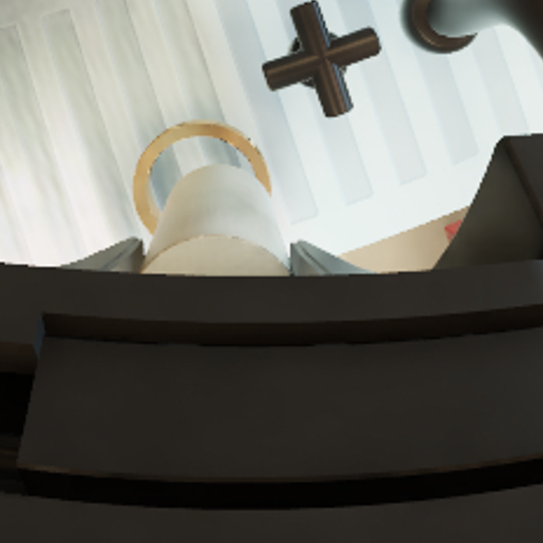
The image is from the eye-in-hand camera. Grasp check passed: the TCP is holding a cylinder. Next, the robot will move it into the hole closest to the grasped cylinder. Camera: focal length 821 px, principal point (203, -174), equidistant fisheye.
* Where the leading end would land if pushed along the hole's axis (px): (219, 205)
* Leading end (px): (218, 215)
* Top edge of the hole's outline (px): (201, 136)
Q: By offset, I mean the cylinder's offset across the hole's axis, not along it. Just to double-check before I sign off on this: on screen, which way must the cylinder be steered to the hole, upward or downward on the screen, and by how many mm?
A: Upward, 5 mm
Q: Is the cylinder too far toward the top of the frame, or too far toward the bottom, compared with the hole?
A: Too far toward the bottom
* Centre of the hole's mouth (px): (201, 190)
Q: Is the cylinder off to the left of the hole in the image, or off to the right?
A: It's off to the right.
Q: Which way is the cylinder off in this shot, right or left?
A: It's off to the right.
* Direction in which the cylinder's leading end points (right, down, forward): [0.02, 0.27, 0.96]
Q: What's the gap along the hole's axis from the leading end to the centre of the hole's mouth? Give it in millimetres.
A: Unclear when looking along the axis: about 10 to 35 mm. A look from the side would settle it.
